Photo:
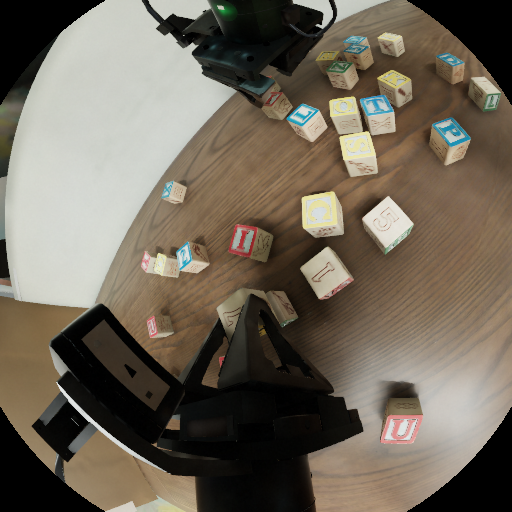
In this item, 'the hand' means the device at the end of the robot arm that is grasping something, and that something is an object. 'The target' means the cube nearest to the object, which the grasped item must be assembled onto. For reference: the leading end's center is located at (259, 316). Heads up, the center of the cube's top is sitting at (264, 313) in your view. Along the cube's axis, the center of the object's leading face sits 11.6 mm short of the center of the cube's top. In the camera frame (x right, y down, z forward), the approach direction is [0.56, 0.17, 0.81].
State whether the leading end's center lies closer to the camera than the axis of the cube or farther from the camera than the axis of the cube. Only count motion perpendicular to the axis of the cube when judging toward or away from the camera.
Closer

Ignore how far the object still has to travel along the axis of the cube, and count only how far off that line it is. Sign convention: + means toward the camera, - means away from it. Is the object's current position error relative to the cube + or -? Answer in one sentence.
The error is +.

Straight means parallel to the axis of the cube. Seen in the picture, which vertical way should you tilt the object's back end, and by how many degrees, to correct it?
Down, 4°

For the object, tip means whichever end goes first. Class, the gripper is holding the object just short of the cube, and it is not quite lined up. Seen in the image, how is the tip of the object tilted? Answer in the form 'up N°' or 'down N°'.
down 4°

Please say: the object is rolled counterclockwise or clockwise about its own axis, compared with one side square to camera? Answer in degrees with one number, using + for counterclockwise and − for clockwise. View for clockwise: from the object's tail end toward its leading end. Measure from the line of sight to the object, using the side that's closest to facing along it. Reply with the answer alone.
29
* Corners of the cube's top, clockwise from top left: (246, 306), (269, 290), (285, 321), (260, 335)
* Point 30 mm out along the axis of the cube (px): (243, 316)
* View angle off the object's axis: 36°
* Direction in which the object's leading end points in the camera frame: [0.60, 0.22, 0.77]
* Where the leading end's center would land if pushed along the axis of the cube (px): (266, 315)
